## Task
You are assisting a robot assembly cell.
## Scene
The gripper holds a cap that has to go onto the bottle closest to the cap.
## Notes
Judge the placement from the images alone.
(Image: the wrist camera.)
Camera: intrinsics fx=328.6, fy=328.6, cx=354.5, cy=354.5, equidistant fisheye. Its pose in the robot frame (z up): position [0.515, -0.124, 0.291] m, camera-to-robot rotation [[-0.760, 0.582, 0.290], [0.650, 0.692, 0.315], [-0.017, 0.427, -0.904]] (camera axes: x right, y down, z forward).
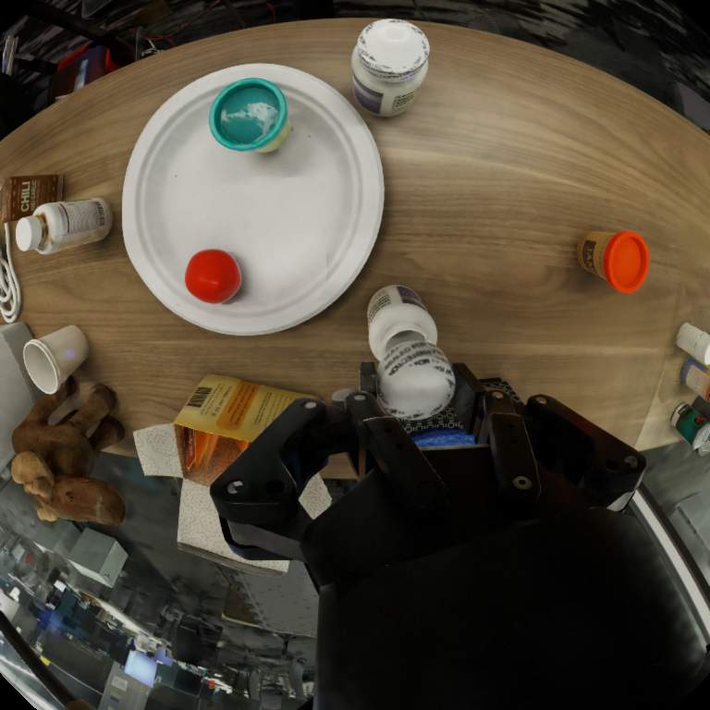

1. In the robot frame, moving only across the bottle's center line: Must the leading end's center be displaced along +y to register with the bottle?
Yes
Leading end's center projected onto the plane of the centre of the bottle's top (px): [406, 347]
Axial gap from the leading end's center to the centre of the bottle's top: 29.9 mm
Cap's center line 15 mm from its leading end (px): [417, 388]

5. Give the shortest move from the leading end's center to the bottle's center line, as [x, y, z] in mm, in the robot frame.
[1.2, 3.0, 0.0]
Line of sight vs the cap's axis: 37°
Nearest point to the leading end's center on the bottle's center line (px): [414, 375]
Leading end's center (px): [413, 370]

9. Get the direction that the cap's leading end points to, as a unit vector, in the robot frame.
[-0.07, -0.11, -0.99]
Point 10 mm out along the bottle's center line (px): [409, 359]
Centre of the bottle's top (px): [407, 351]

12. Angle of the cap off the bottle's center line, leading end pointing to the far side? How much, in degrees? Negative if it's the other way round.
-7

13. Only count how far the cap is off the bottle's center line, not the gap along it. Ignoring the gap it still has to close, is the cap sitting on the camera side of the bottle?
Yes

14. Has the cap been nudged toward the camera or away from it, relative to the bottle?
Toward it
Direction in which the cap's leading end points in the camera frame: [-0.01, -0.54, 0.84]
